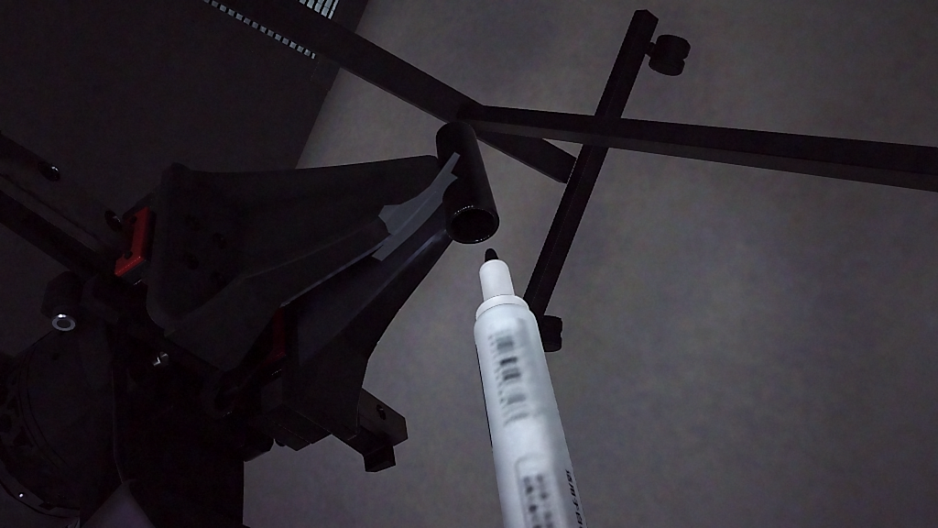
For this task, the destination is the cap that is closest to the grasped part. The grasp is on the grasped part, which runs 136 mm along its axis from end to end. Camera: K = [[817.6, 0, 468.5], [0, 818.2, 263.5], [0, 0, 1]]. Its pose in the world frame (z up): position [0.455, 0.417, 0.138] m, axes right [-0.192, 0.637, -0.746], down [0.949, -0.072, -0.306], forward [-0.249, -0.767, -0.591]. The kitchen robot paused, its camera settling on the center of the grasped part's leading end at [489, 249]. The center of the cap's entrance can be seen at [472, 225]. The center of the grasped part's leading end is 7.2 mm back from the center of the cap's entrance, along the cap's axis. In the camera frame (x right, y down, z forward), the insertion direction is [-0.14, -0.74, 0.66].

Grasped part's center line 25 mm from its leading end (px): [503, 320]
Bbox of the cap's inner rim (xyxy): [450, 209, 495, 241]
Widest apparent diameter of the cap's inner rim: 45 px
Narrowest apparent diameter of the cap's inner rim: 31 px
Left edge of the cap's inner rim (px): [450, 230]
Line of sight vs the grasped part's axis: 43°
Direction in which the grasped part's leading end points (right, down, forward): [-0.12, -0.68, 0.73]
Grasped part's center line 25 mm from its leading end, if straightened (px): [506, 326]
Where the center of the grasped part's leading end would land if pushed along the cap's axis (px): [485, 230]

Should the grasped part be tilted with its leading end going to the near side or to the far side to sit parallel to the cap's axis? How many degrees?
5° to the near side

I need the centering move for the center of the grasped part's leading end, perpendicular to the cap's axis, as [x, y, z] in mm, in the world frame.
[0.1, -0.6, 3.8]

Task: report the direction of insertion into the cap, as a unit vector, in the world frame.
[-0.84, -0.55, -0.06]

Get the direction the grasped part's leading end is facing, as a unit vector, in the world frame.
[-0.80, -0.58, -0.14]

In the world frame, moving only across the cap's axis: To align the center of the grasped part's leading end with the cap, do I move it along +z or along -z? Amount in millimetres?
3.8 mm +z

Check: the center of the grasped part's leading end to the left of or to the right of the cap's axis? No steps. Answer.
Right

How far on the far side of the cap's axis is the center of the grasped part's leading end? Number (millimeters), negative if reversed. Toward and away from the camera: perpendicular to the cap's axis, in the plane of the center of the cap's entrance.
2.5

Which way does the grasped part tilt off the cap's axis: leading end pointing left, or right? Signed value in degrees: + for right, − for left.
1

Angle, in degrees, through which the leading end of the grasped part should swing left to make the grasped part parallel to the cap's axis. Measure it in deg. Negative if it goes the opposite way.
1
